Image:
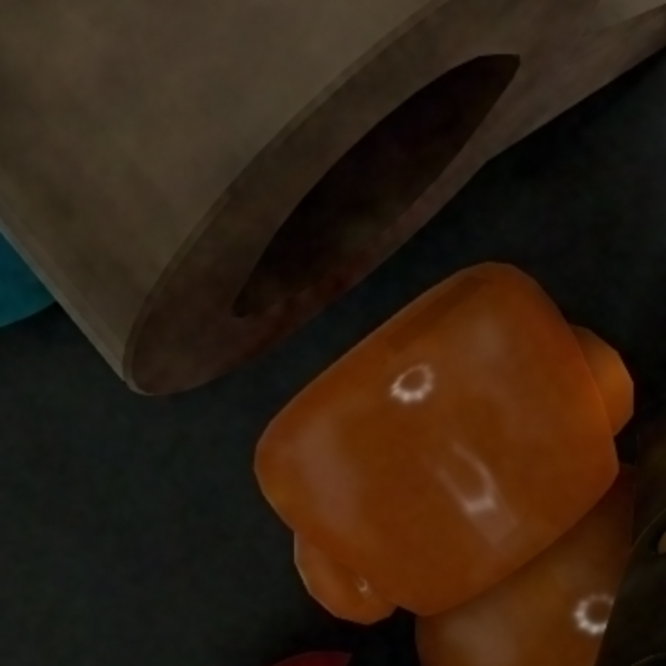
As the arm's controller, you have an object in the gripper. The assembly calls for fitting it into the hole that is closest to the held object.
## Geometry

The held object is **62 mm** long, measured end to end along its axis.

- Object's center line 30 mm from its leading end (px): (542, 573)
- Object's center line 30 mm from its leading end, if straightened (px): (559, 565)
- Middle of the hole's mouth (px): (377, 188)

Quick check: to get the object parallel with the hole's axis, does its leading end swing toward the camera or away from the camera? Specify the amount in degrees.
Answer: Away, 6 degrees

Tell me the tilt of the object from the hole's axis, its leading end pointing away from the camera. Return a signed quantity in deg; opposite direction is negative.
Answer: -6
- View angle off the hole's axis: 76 degrees

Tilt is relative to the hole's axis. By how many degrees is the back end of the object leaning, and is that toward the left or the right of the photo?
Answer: 4°, toward the left.
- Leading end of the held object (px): (359, 343)
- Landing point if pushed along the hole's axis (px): (290, 266)
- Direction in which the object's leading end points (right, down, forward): [-0.62, -0.77, 0.14]
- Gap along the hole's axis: 11 mm
